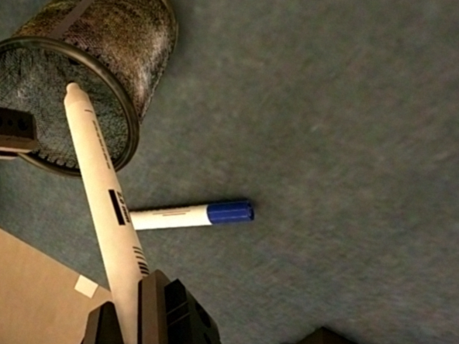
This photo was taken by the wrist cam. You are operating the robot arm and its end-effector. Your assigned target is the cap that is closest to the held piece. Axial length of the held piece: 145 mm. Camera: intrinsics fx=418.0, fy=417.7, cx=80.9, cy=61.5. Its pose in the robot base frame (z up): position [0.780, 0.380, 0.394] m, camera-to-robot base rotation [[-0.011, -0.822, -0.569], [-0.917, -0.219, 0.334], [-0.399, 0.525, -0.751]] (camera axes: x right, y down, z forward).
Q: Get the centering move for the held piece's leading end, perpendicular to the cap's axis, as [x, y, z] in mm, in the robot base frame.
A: [-7.6, -8.3, -5.6]

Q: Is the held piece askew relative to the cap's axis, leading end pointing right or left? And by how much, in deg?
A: 1° left

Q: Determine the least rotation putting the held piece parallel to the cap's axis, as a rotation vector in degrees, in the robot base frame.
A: [-1, -1, -1]

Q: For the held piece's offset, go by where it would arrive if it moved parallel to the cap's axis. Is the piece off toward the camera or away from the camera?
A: toward the camera

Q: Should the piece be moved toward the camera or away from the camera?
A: away from the camera

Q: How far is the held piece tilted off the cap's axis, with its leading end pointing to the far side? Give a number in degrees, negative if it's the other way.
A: 1

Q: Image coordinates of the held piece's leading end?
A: [70, 81]

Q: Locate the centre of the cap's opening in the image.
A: [78, 56]

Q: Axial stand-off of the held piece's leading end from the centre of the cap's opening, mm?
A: 34.2 mm

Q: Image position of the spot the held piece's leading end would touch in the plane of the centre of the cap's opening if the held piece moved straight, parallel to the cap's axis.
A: [62, 48]
